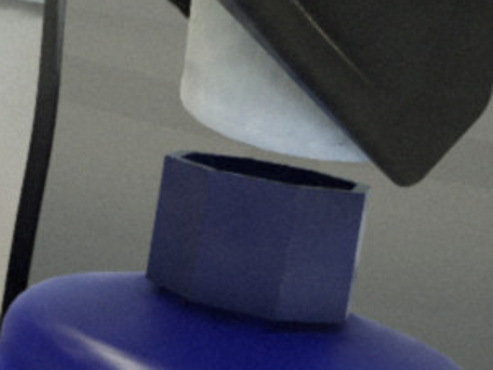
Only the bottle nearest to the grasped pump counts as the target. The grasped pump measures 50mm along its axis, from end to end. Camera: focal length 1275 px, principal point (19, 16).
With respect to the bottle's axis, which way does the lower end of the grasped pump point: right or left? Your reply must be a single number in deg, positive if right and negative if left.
+2

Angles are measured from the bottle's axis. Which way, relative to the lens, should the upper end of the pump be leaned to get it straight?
Away from the lens

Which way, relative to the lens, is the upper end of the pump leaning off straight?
Toward the lens

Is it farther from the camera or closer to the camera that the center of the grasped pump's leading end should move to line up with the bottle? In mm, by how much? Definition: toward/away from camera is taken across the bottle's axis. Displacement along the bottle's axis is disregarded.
Closer, 1.8 mm
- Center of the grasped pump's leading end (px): (311, 108)
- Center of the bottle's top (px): (268, 170)
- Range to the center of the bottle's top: 13.8 cm
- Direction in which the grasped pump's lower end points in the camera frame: [-0.05, 0.95, 0.31]
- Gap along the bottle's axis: 7.1 mm
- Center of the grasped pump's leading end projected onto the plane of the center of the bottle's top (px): (300, 174)
